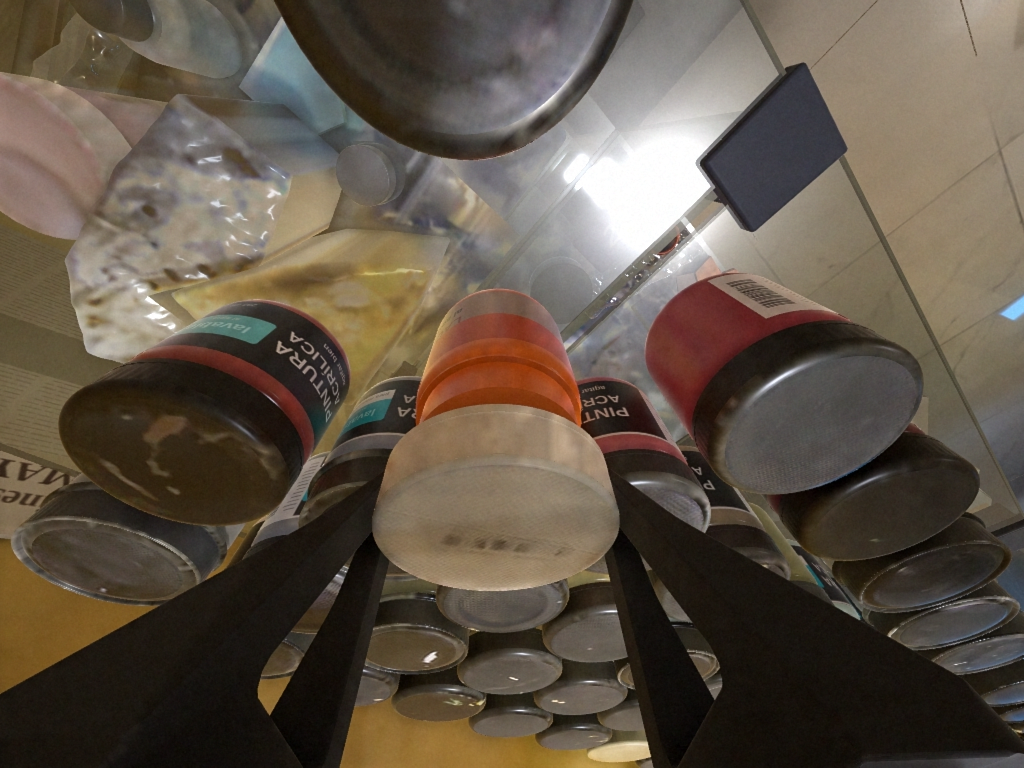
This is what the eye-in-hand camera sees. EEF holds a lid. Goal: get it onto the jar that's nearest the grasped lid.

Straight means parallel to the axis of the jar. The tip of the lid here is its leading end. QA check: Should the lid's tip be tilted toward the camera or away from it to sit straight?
The tip should be tilted 5° away from the camera.
